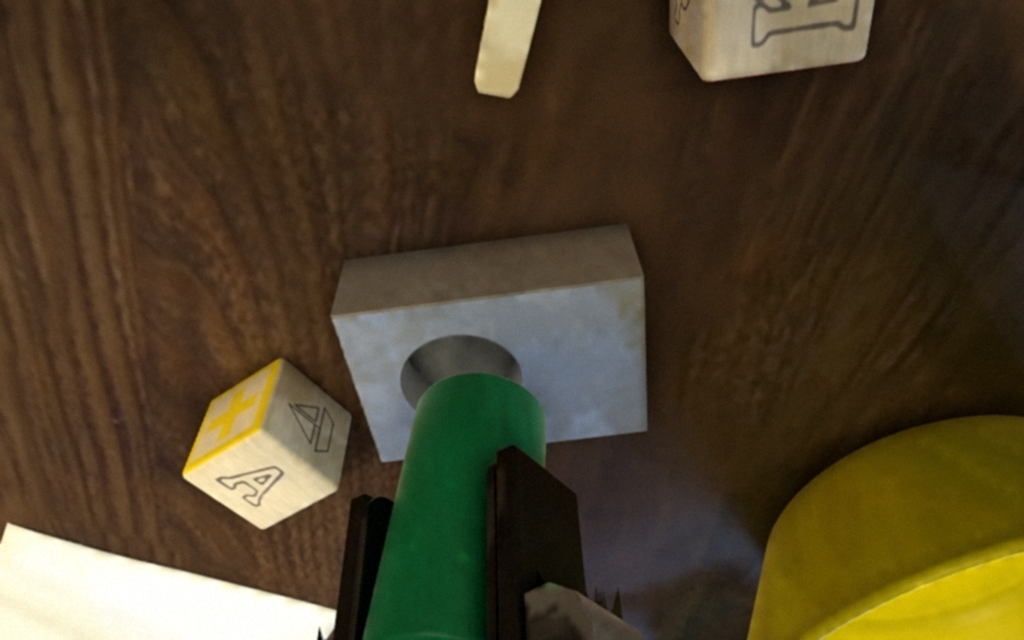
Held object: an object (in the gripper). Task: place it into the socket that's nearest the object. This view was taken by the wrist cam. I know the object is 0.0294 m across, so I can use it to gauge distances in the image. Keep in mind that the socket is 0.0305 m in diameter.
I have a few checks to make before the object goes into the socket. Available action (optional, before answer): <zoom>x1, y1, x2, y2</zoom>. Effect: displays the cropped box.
<zoom>220, 30, 830, 640</zoom>
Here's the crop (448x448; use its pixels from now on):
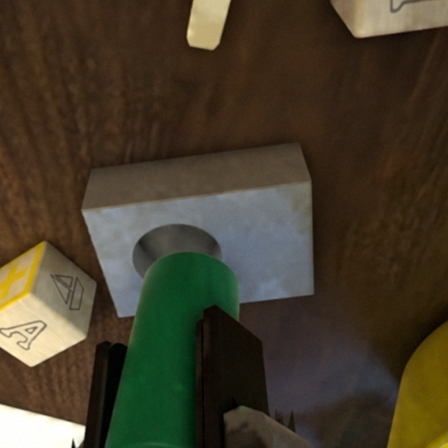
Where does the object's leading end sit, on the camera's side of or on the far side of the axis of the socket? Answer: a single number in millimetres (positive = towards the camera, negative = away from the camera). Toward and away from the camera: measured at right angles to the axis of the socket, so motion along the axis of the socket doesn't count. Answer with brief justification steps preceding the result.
Leading end at (191, 285), socket at (177, 258)
Gap along the axis ≈ 19.4 mm
Pushed straight in, it lands at (191, 244)
Its miss has a component of 14.8 px towards the camera
Scale that way ≈ 2.23 px/mm
Offset = 14.8 / 2.23 = 6.6 mm
So: 6.6
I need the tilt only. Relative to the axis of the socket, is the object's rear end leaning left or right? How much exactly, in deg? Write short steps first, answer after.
Leading end at (191, 285)
50 mm back along its center line: (171, 440)
If it were straight, that would be at (193, 439)
The difference has a component of 22.4 px left
At about 4.3 px/mm, that's 22.4 / 4.3 = 5.2 mm
Its rear end leans asin(5.2 / 50) = 6° that way, so its leading end points right
So: left, 6 degrees
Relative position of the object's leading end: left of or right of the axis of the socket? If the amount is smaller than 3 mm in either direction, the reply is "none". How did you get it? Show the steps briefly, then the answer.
Leading end at (191, 285), socket at (177, 258)
Gap along the axis ≈ 19.4 mm
Pushed straight in, it lands at (191, 244)
Its miss has a component of 13.7 px right
Scale that way ≈ 2.97 px/mm
Offset = 13.7 / 2.97 = 4.6 mm
So: right
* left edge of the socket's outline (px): (132, 258)
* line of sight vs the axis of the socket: 42 degrees
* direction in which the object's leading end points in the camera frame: [0.06, -0.62, 0.78]
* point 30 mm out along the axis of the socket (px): (176, 327)
